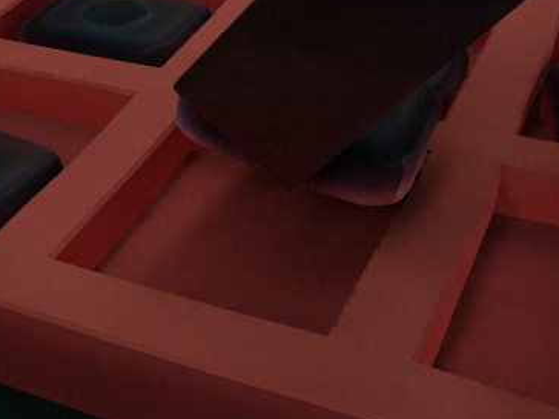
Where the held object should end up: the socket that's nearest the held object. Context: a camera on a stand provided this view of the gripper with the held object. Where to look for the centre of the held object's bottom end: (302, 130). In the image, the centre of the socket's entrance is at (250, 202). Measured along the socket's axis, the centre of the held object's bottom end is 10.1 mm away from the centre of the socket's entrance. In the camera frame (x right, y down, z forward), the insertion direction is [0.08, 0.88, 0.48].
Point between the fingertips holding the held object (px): (273, 78)
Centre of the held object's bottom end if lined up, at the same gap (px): (251, 160)
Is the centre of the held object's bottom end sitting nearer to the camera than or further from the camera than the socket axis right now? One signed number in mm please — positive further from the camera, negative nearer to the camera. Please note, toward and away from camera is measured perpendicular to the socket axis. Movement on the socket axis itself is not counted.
+12.4
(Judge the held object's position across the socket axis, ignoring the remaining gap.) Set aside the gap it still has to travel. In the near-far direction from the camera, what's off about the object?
It's too far from the camera.
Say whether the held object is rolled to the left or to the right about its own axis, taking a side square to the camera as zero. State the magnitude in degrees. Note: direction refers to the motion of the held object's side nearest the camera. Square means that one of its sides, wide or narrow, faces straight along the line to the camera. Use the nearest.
Left, 9°
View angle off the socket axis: 57°
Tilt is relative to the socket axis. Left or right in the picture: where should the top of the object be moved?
Left
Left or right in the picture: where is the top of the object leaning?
Right
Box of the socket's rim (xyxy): [52, 103, 430, 337]
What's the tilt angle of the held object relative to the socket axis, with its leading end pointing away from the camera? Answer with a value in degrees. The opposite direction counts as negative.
+4
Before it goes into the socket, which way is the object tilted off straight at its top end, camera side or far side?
Camera side
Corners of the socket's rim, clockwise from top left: (191, 103), (430, 150), (330, 337), (52, 259)
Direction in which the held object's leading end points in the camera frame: [-0.09, 0.82, 0.56]
